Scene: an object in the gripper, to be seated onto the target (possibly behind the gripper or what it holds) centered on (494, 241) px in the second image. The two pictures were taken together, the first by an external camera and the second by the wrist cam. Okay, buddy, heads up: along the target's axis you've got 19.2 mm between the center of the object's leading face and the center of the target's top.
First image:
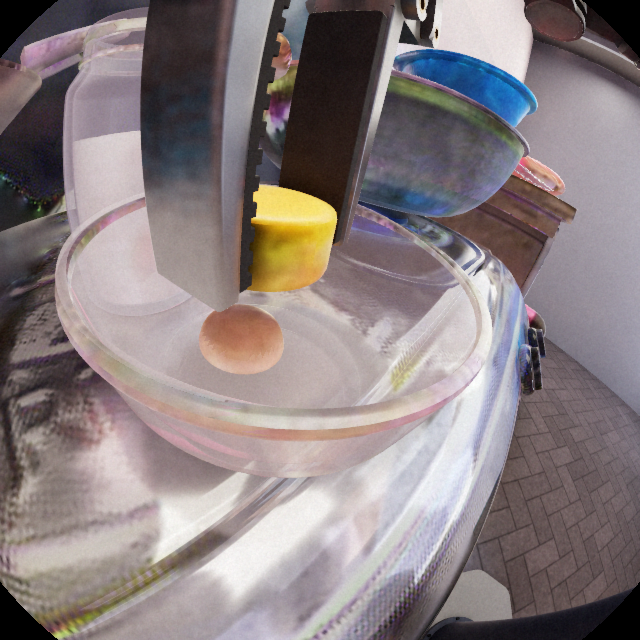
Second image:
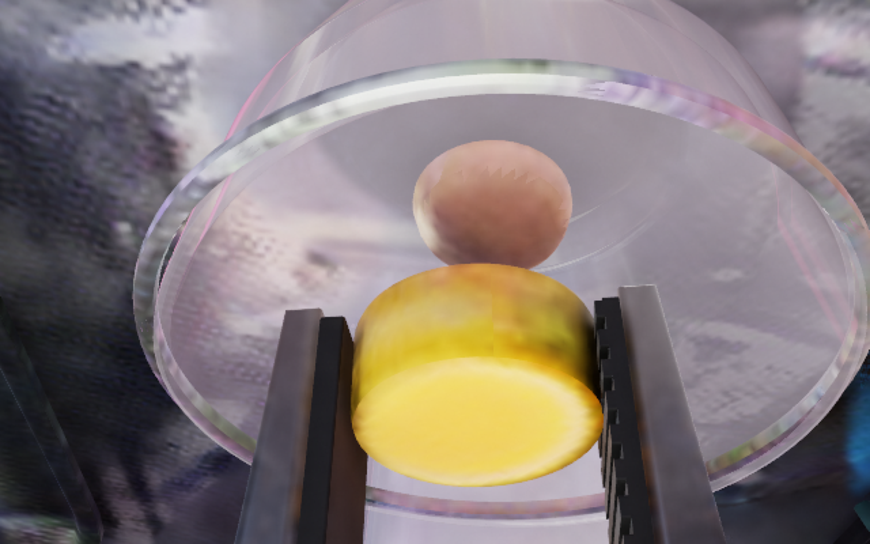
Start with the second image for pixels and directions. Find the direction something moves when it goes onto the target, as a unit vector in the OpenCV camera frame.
[0.03, -0.76, 0.65]
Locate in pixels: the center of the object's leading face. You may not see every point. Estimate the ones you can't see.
(474, 337)
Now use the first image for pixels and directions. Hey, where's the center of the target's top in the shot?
(241, 320)
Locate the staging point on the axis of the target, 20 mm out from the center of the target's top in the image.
(246, 253)
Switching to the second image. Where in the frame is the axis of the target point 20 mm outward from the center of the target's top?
(496, 352)
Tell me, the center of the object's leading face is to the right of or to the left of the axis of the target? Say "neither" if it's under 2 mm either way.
Left
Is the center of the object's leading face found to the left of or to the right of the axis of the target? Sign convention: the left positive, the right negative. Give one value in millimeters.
3
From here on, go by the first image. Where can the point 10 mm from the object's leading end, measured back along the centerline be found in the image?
(267, 217)
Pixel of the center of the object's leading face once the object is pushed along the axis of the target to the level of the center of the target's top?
(254, 320)
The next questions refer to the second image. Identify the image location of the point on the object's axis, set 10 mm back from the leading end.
(474, 401)
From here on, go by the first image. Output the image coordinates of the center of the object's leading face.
(261, 256)
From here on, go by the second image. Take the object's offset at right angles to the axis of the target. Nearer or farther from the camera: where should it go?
farther
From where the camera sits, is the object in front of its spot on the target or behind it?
in front
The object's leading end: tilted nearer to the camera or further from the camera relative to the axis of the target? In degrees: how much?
0°
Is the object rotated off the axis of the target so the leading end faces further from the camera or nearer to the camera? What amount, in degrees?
0°
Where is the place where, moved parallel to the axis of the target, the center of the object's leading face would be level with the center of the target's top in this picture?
(475, 231)
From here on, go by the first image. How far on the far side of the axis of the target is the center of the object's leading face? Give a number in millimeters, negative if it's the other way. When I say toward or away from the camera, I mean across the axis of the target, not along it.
1
